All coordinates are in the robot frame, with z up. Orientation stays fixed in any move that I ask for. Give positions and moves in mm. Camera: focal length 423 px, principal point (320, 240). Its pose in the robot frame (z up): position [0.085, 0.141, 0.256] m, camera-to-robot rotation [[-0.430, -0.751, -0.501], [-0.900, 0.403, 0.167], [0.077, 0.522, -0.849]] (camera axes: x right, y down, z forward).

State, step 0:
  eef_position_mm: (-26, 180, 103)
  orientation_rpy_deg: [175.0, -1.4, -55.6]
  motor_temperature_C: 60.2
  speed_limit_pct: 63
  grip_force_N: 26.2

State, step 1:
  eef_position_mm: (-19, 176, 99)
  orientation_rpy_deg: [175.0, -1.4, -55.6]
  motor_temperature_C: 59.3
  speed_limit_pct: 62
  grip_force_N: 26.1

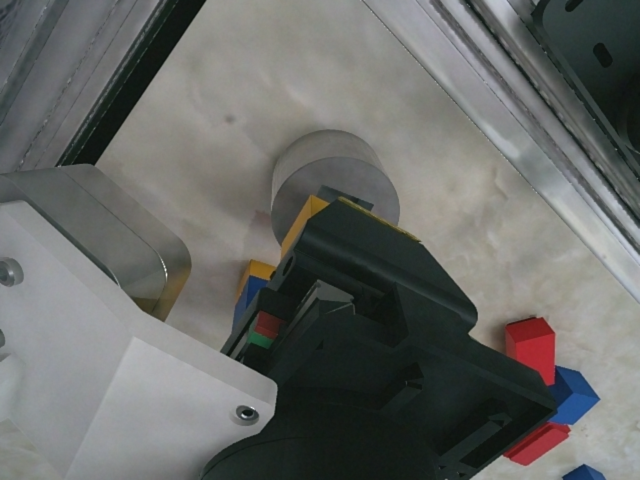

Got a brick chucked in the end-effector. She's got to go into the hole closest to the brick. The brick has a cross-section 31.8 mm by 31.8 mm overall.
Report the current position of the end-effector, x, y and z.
(-19, 176, 99)
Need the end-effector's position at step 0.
(-26, 180, 103)
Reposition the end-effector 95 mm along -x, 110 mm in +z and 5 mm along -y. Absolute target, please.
(-114, 171, 209)
